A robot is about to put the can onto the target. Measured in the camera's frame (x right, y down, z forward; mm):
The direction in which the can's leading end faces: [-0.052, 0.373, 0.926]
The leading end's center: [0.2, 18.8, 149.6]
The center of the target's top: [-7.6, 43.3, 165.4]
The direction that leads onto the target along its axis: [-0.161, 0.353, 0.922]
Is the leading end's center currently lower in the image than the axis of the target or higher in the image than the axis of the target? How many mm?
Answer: Higher, 17.2 mm

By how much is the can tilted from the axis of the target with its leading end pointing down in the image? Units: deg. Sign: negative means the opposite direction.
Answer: 1

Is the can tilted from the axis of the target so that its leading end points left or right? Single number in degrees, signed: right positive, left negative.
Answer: 6

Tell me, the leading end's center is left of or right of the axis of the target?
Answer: Right
